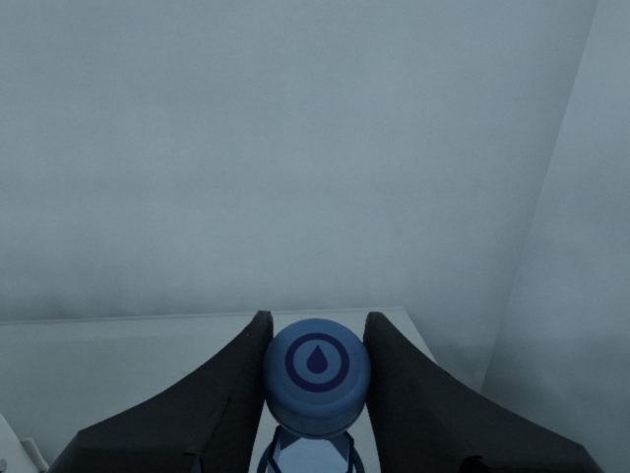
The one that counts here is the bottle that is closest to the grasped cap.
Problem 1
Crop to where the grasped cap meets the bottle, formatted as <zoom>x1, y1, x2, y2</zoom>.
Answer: <zoom>170, 243, 400, 473</zoom>
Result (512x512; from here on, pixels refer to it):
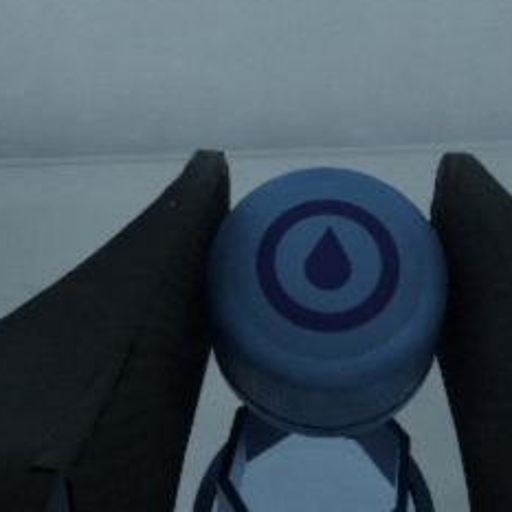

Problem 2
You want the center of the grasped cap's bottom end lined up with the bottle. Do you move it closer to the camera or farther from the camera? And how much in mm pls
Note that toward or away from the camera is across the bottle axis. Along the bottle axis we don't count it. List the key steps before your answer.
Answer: Bottom at (324, 313), bottle at (316, 457)
Gap along the axis ≈ 11.8 mm
Pushed straight on, it lands at (321, 374)
Its miss has a component of 82.9 px farther from the camera
Scale that way ≈ 6.78 px/mm
Offset = 82.9 / 6.78 = 12.2 mm
Answer: Closer, 12.2 mm

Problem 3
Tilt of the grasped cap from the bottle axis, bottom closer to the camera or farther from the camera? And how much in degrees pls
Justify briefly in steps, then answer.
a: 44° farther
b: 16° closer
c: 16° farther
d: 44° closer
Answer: If it were straight, the grasped cap would be seen about 43° from end-on
It's seen about 27° from end-on
Its back end leans 43 - 27 = 16° closer to the camera, so its bottom points farther from the camera
Answer: c

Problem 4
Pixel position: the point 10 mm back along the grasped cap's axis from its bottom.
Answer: (327, 274)

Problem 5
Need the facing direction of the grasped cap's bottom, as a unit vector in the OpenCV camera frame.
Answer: [-0.03, 0.78, 0.63]
